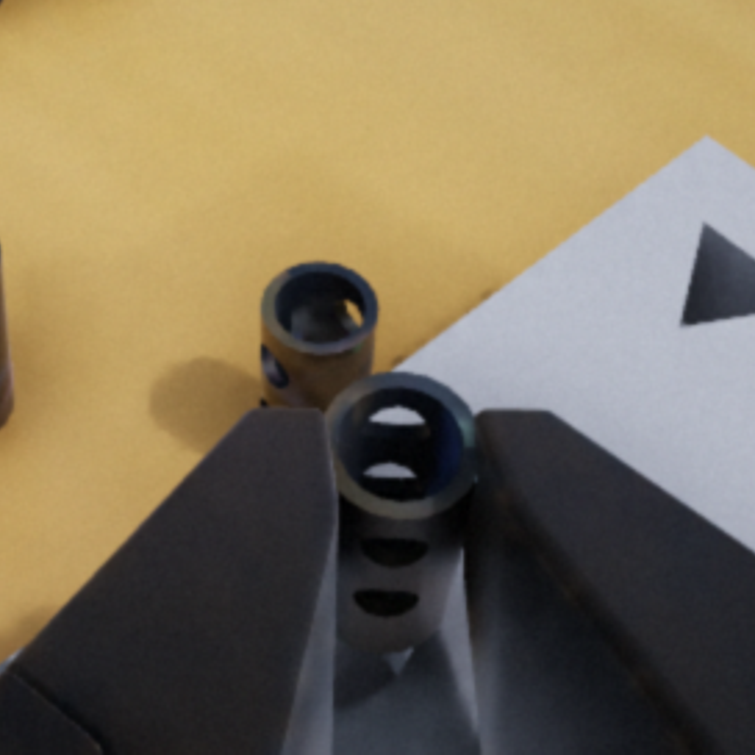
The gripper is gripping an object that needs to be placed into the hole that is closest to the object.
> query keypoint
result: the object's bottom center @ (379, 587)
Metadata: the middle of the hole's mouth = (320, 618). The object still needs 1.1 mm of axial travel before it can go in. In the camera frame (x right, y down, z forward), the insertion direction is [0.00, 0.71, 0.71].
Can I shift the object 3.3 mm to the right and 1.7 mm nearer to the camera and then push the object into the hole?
Not yet. That move goes the wrong way. Tilt the object's tail end 7° further from the camera, pivoting on its bottom. Shift the object 3.3 mm to the left and 1.7 mm nearer to the camera. Then guide it straight in.
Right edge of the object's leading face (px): (451, 594)
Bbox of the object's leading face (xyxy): [307, 521, 450, 656]
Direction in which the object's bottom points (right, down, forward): [-0.01, 0.61, 0.80]
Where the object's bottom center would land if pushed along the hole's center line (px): (378, 596)
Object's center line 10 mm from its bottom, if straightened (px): (387, 490)
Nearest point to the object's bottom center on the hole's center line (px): (320, 608)
